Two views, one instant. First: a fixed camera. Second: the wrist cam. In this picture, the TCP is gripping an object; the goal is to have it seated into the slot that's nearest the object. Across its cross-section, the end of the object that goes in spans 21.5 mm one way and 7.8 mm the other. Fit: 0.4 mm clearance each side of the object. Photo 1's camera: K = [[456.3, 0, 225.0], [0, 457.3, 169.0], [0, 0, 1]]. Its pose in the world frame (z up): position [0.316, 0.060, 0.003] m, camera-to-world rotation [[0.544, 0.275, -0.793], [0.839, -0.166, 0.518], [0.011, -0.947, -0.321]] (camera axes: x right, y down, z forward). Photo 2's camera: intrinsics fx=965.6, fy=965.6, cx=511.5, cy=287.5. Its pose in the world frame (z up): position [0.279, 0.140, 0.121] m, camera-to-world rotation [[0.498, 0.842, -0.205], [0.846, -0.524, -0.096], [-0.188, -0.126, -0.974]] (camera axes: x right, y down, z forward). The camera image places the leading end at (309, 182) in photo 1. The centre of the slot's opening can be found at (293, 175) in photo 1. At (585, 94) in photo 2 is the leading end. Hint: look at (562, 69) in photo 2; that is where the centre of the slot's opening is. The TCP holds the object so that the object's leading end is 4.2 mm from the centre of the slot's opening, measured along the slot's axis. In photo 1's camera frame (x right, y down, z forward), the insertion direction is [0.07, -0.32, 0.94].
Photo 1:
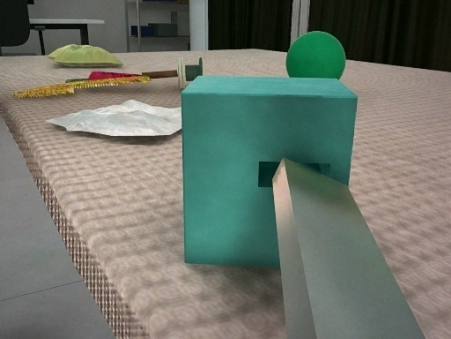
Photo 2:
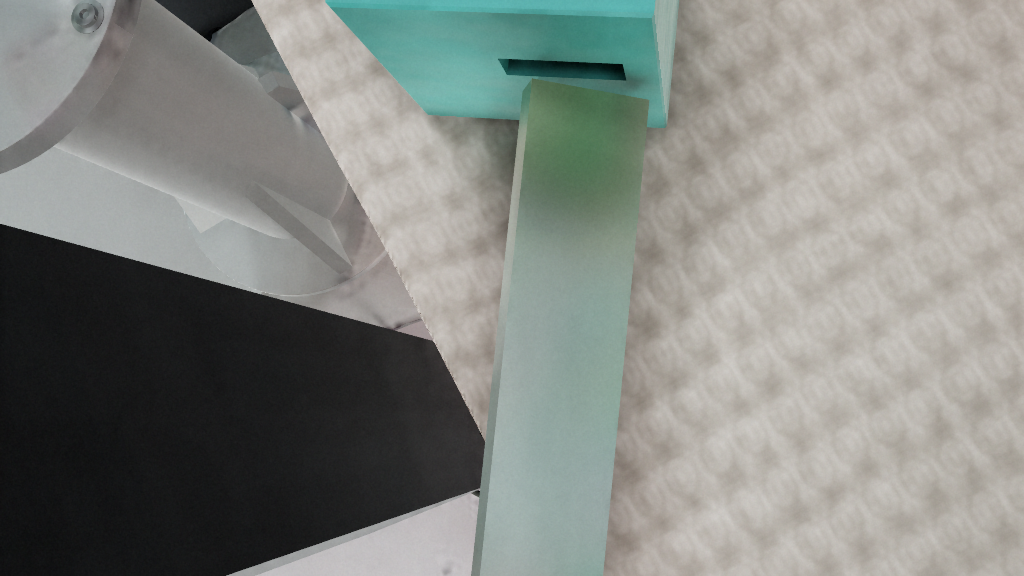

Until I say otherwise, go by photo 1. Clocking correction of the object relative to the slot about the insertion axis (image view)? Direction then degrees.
CCW 23 deg
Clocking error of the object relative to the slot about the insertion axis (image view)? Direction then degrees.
CW 23 deg
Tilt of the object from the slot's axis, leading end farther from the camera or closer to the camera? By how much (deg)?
0°
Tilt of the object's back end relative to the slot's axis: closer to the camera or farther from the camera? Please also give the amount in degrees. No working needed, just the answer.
0°
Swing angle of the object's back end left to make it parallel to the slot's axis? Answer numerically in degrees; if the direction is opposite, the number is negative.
0
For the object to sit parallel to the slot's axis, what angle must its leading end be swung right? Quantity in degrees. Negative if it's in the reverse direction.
0
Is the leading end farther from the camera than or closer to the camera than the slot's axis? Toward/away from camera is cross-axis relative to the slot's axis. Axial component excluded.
farther
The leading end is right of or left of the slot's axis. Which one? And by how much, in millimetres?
right, 4.2 mm
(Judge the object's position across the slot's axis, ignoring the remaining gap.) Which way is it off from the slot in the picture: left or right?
Right
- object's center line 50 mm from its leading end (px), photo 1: (336, 268)
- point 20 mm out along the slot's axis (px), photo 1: (298, 199)
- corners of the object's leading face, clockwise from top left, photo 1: (283, 157), (347, 185), (335, 206), (272, 179)
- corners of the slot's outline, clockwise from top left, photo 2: (497, 58), (622, 63), (626, 80), (506, 75)
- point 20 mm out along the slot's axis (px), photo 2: (550, 178)
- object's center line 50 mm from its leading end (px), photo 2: (557, 374)
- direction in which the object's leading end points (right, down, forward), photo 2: [0.11, -0.99, 0.10]
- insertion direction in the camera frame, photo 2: [0.11, -0.99, 0.11]
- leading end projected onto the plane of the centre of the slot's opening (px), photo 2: (588, 71)
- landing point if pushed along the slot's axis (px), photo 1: (308, 177)
